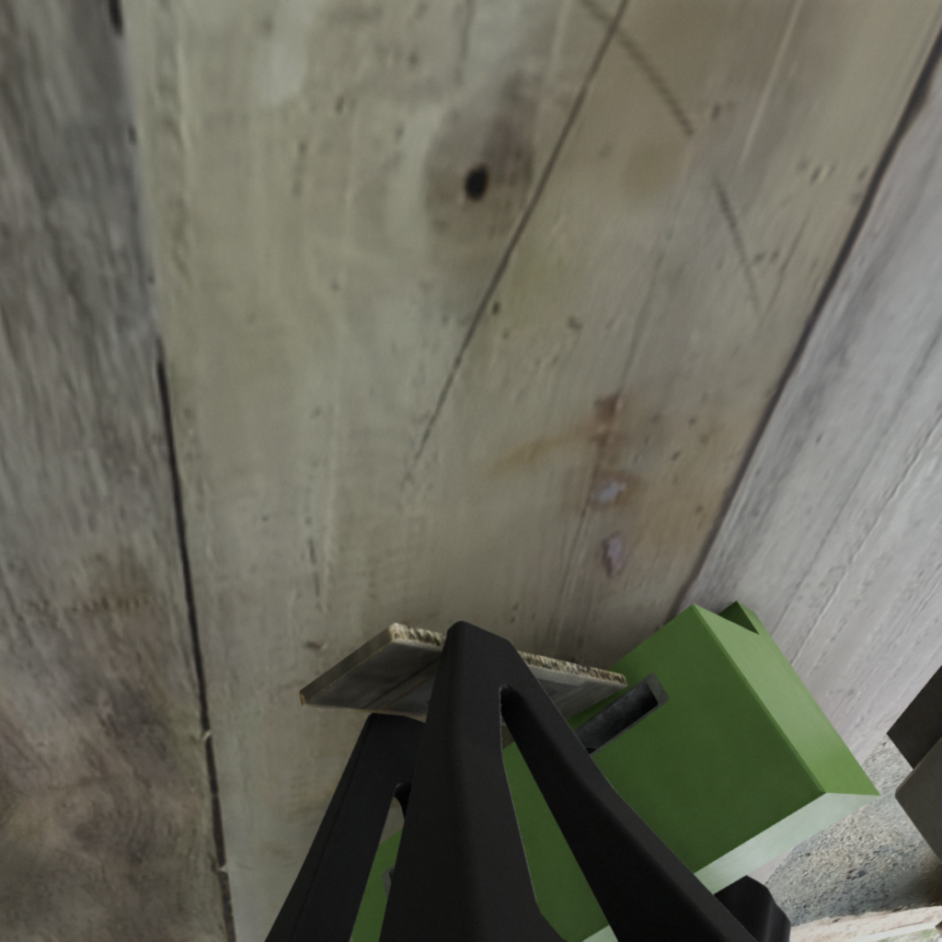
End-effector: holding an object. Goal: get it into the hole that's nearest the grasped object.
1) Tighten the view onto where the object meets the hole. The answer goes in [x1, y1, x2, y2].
[270, 380, 810, 920]
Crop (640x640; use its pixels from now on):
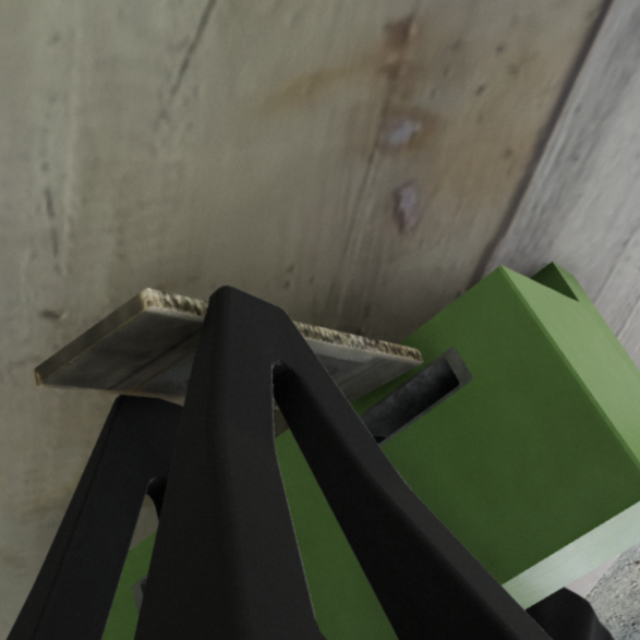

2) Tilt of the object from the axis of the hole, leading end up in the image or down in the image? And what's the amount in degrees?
1.2° up

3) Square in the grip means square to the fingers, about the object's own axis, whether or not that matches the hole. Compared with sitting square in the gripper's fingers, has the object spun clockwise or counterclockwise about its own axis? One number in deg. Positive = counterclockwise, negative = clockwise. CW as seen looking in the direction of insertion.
-3.9

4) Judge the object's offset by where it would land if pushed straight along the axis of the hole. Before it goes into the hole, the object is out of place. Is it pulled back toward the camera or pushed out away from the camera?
Pushed out

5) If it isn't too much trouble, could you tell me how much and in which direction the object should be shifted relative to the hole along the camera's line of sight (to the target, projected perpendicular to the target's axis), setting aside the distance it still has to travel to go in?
4.7 mm toward the camera

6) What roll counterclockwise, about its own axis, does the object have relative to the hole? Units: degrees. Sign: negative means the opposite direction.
-7.4

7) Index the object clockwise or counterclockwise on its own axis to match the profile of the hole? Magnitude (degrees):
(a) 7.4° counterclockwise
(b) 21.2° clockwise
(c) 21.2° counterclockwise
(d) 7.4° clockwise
a

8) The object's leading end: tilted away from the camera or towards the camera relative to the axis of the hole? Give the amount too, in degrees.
0.9° away

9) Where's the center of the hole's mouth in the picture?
[399, 408]

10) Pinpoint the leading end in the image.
[373, 382]

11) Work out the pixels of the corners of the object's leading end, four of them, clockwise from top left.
[324, 401], [419, 348], [425, 362], [329, 415]

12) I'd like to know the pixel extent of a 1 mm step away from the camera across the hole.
4.0

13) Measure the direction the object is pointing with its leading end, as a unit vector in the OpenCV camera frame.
[0.64, 0.32, 0.70]

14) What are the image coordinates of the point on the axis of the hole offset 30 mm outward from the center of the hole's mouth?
[320, 396]

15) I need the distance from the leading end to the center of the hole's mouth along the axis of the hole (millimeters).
4.3

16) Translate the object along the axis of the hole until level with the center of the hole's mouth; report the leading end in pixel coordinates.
[383, 384]
